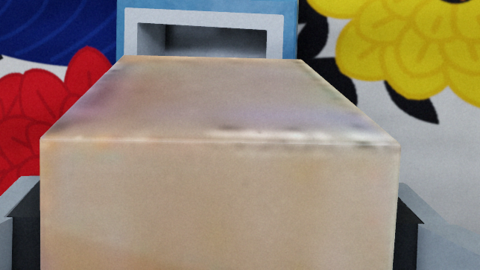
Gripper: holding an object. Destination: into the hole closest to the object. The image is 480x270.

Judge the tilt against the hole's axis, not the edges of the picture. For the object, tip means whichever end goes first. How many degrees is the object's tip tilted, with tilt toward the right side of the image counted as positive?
-16°

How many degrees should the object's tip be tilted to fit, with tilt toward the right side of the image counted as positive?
16°

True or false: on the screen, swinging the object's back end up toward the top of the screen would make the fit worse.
False

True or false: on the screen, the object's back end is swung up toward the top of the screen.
False

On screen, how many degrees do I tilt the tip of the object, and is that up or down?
2°, down

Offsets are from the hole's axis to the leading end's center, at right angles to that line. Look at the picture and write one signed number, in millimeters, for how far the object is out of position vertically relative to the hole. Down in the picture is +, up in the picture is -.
+5.5 mm

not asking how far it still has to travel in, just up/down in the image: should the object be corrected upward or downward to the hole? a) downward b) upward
b

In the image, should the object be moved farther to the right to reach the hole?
No

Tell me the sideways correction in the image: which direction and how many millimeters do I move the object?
Left, 15.6 mm
